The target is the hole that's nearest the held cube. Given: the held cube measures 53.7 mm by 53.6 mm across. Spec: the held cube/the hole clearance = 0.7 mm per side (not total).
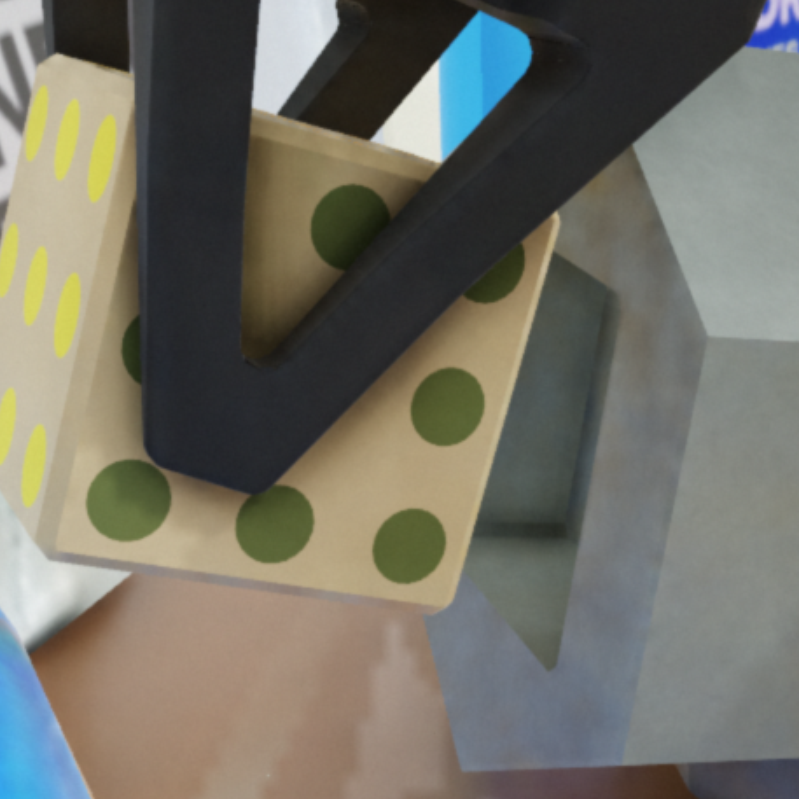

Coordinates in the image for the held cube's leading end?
(428, 370)
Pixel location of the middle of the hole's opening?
(514, 429)
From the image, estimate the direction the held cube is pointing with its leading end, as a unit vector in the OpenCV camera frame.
[0.87, 0.13, 0.48]
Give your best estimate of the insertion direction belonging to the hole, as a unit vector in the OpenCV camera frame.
[0.93, 0.00, 0.38]
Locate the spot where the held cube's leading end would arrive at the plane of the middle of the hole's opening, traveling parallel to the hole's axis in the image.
(558, 376)
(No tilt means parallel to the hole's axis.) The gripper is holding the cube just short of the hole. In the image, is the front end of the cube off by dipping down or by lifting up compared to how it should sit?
down
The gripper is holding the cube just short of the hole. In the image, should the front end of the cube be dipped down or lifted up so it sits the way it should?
up
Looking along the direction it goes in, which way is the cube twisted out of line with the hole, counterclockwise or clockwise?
It's twisted 5° counterclockwise out of line.
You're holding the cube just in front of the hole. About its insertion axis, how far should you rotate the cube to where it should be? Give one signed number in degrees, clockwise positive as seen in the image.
+5°
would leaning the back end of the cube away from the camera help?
yes
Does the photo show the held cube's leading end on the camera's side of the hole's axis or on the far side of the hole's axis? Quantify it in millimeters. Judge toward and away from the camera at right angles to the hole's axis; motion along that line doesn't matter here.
camera's side, 15.1 mm
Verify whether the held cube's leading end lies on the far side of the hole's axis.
no
